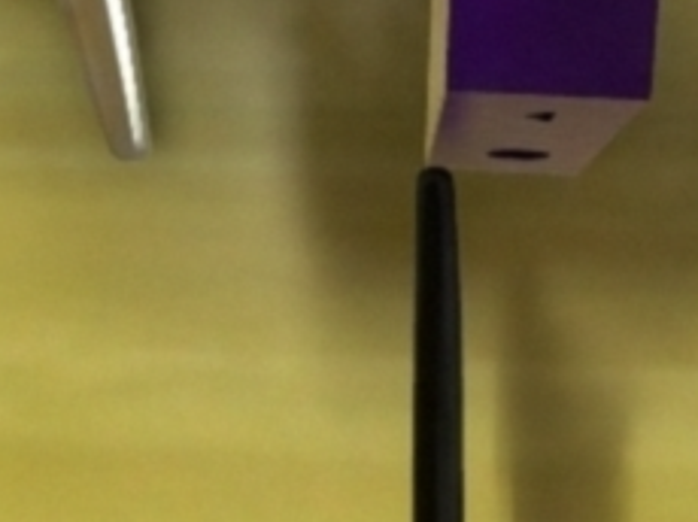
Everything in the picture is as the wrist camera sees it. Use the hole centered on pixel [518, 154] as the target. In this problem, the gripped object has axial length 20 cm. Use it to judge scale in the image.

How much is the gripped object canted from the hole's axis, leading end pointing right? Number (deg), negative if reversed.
-3.4
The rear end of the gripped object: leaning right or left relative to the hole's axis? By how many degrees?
right, 3.4°
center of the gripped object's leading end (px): (434, 166)
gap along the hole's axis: 2 mm
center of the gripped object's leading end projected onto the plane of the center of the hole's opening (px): (435, 151)
